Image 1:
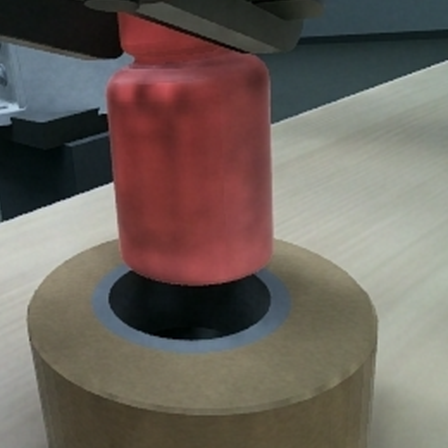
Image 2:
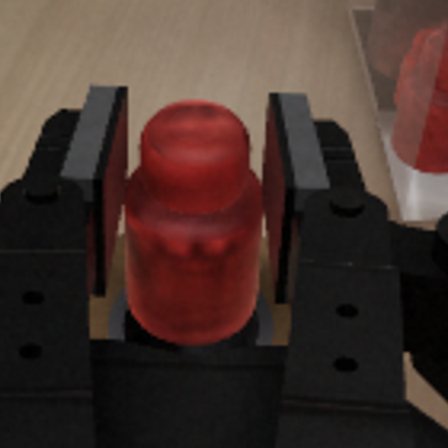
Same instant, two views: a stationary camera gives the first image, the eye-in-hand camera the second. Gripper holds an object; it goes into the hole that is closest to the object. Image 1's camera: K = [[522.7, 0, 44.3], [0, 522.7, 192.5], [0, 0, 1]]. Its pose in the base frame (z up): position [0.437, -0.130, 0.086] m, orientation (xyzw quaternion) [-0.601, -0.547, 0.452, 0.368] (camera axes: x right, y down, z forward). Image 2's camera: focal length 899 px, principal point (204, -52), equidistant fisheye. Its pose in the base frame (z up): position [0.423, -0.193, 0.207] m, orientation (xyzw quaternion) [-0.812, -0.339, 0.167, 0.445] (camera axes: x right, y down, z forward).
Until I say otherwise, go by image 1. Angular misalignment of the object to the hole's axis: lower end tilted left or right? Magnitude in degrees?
0.3° right
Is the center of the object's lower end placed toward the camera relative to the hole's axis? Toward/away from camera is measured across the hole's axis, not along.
no
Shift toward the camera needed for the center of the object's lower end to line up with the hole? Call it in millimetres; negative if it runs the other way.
3.0
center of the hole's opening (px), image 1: (186, 293)
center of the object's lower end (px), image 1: (194, 250)
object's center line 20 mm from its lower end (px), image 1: (188, 153)
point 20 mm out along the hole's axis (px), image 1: (180, 199)
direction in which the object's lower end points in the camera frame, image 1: [0.14, 0.94, 0.31]
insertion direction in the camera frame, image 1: [0.14, 0.94, 0.32]
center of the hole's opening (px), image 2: (191, 325)
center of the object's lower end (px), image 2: (192, 293)
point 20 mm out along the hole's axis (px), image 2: (193, 274)
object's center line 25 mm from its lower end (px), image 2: (193, 223)
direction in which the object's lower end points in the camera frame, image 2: [-0.02, 0.84, 0.54]
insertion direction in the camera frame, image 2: [-0.03, 0.84, 0.55]
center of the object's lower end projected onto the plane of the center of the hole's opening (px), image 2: (191, 312)
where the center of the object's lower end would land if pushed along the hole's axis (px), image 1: (195, 285)
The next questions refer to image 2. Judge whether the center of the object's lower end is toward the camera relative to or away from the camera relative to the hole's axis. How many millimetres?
3.5 mm away
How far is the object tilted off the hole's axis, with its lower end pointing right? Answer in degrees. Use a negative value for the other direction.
0.5
